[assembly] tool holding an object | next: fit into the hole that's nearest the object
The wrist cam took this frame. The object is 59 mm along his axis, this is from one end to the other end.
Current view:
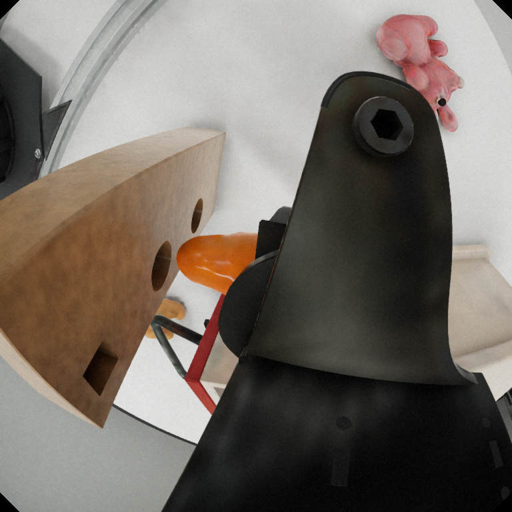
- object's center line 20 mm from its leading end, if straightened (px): (233, 268)
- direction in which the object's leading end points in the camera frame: [-0.97, -0.17, -0.19]
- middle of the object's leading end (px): (176, 255)
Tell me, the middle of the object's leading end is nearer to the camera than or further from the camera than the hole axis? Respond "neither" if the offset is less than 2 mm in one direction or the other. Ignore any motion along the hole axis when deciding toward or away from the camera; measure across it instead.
nearer
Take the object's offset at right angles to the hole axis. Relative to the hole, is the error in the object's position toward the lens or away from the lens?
Toward the lens
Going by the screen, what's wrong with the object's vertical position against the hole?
It's high
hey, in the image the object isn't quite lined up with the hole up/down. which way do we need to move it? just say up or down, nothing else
down
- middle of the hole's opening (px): (161, 266)
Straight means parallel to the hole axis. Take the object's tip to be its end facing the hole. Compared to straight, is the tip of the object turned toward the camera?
Yes
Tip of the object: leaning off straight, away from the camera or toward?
Toward
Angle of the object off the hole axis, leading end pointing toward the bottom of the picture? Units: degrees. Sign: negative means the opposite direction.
4
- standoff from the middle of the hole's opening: 6.4 mm
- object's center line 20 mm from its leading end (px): (233, 265)
